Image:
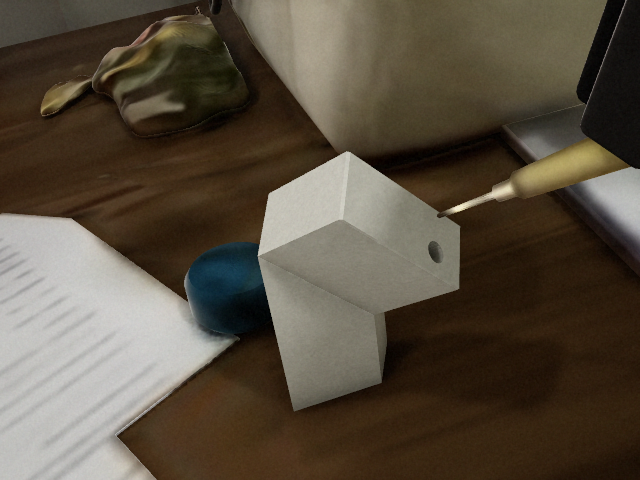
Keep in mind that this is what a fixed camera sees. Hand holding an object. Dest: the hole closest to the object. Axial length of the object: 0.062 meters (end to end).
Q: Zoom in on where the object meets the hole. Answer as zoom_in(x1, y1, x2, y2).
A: zoom_in(400, 120, 560, 280)
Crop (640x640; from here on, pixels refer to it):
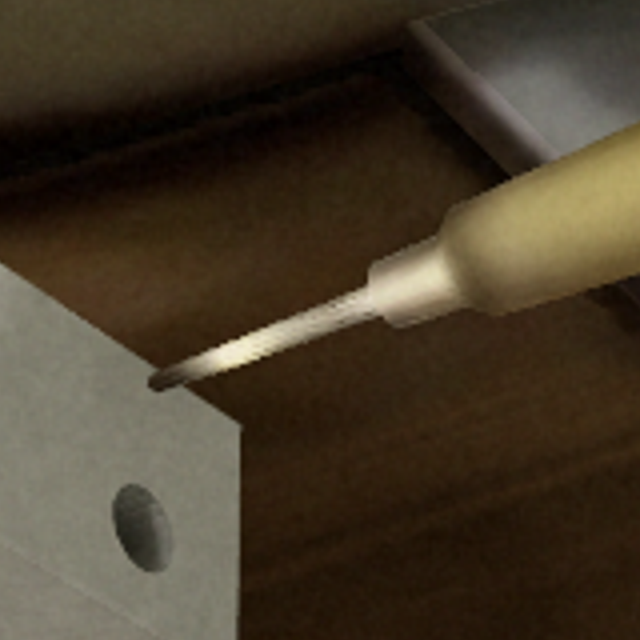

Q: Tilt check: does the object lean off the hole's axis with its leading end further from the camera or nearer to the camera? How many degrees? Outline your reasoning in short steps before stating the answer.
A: Leading end at (146, 387)
30 mm back along its center line: (608, 211)
If it were straight, that would be at (598, 206)
The difference has a component of 7.6 px further from the camera
At about 8.05 px/mm, that's 7.6 / 8.05 = 0.9 mm
Its back end leans asin(0.9 / 30) = 2° that way, so its leading end points nearer to the camera
So: nearer, 2°

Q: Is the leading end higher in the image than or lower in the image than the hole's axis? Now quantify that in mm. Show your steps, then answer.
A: Leading end at (146, 387), hole at (143, 529)
Gap along the axis ≈ 0.9 mm
Pushed straight in, it lands at (134, 391)
Its miss has a component of 131.4 px toward the top of the picture
Scale that way ≈ 16.86 px/mm
Offset = 131.4 / 16.86 = 7.8 mm
So: higher, 7.8 mm

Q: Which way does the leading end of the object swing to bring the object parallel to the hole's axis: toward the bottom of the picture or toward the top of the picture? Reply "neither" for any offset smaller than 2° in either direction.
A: neither

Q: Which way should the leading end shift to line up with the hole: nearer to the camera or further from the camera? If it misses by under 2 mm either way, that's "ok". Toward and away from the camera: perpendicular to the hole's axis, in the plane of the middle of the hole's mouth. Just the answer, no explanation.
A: nearer

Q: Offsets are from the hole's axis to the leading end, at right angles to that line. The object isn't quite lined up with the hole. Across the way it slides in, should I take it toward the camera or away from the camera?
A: toward

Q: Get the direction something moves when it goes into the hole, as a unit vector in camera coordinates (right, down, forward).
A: [-0.67, 0.29, 0.68]

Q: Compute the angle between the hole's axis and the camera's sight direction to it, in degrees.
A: 56°

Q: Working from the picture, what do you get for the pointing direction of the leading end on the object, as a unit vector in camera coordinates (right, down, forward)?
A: [-0.70, 0.29, 0.65]
